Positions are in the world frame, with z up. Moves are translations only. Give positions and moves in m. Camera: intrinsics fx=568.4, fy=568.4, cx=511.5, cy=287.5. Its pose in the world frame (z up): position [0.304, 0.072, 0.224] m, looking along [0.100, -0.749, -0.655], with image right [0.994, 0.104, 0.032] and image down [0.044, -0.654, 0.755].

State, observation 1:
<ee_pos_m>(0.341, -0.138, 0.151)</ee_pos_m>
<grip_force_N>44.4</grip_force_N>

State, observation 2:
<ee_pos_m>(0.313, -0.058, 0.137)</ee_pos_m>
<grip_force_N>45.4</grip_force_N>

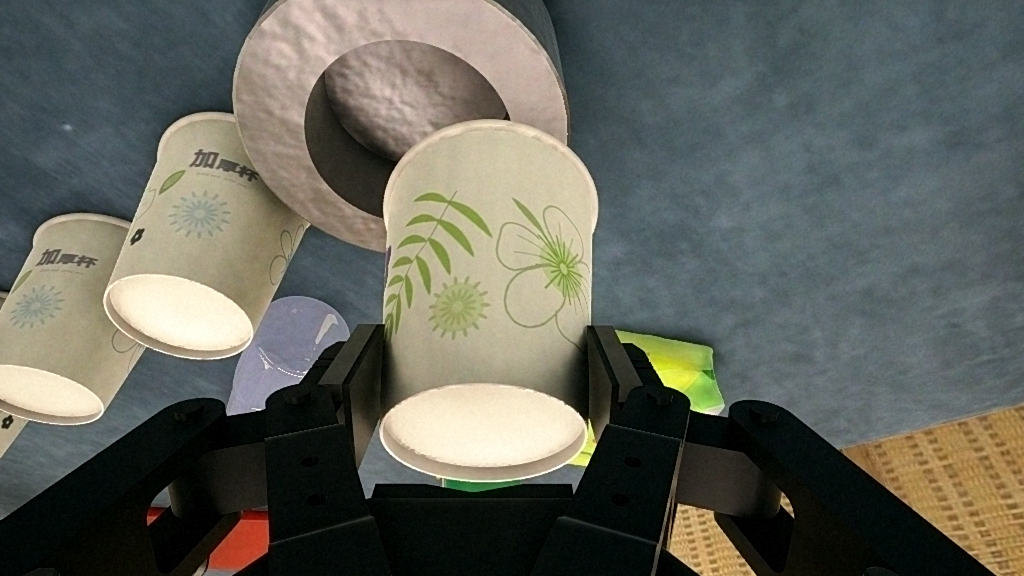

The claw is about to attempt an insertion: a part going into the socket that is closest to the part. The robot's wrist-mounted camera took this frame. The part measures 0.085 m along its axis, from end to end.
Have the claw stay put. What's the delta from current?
(0.000, 0.000, 0.000)
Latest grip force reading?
45.4 N
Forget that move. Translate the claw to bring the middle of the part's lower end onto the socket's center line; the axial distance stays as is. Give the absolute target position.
(0.283, -0.050, 0.137)
